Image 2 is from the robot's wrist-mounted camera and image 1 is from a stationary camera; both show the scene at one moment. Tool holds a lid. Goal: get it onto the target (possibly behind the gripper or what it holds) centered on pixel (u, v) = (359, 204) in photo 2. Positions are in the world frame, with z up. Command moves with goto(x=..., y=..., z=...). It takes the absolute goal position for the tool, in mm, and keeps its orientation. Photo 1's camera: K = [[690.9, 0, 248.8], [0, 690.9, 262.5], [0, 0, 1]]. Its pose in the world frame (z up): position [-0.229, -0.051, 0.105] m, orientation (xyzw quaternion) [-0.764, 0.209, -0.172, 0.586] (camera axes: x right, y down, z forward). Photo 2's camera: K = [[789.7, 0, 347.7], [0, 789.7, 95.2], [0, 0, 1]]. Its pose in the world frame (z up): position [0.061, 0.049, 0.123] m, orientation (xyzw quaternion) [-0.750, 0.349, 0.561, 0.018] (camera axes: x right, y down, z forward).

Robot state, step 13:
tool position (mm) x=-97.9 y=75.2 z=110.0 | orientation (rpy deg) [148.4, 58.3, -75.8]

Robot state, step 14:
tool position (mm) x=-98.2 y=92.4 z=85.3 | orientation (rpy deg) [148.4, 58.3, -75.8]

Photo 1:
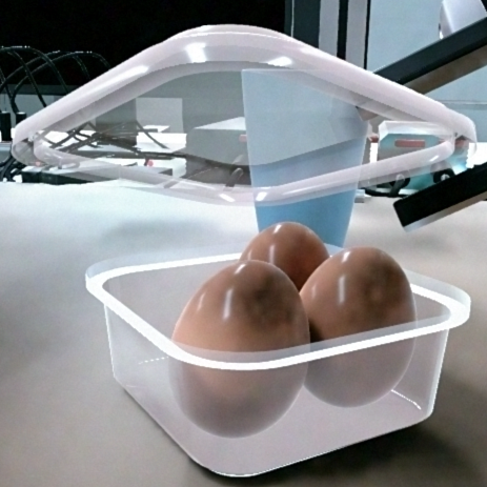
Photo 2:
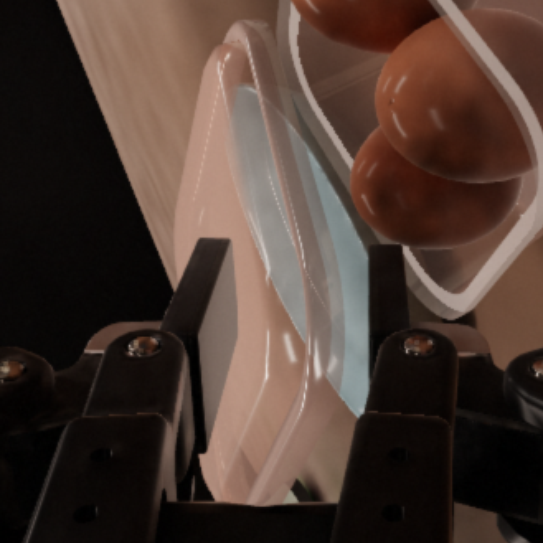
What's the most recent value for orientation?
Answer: [148.4, 58.3, -75.8]
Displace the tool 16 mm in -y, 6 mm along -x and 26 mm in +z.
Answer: goto(x=-104.2, y=76.4, z=111.3)
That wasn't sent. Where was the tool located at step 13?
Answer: x=-97.9 y=75.2 z=110.0
